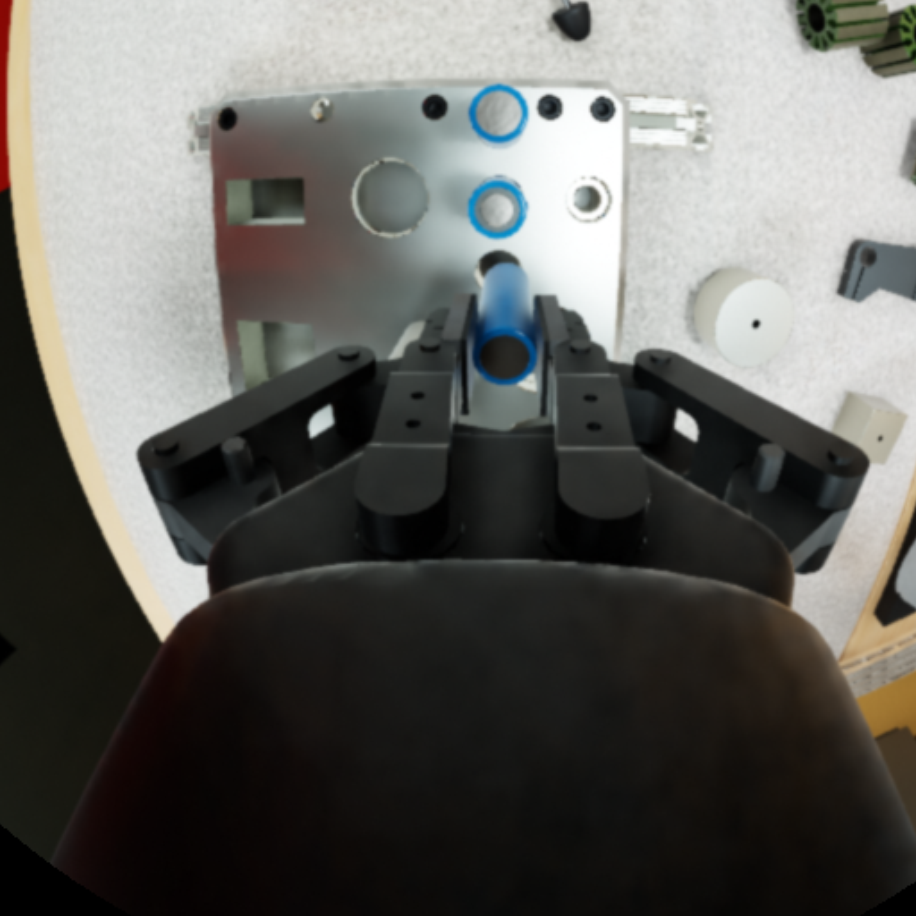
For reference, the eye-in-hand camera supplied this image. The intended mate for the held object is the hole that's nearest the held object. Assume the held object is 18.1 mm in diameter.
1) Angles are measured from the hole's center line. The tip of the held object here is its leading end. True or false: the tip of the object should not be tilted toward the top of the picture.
True
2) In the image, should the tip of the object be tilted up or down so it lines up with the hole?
down
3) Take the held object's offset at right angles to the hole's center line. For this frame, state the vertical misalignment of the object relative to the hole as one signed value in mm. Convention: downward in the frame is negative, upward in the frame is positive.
-2.8 mm
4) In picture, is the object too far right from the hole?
Yes
